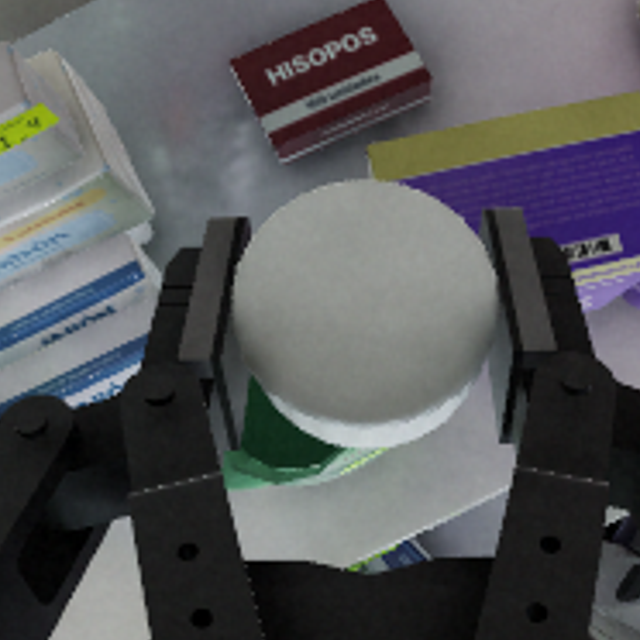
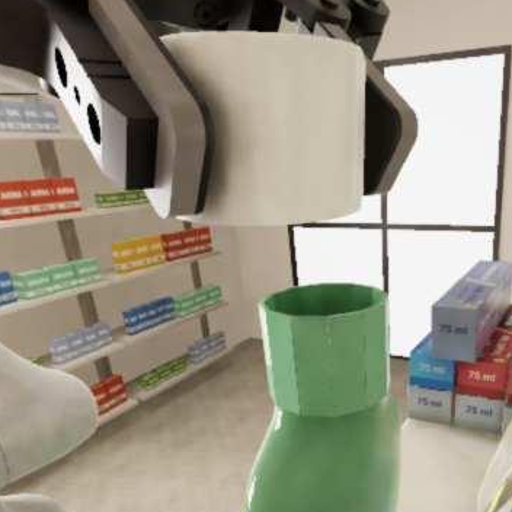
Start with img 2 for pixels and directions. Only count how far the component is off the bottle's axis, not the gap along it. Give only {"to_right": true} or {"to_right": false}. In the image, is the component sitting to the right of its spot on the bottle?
{"to_right": false}
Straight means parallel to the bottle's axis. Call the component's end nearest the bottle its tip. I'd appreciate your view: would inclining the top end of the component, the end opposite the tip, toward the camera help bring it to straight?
No
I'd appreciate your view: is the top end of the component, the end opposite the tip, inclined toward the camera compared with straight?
Yes
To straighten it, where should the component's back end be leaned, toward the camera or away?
It should be leaned away from the camera.
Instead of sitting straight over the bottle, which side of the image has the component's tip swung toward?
Left
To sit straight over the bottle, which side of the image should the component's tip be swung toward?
Right
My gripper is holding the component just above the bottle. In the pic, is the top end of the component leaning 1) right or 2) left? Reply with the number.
1
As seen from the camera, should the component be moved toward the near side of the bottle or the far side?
far
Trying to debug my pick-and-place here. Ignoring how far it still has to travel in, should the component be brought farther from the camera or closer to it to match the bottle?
Farther
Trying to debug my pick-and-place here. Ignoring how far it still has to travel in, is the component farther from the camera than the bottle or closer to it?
Closer
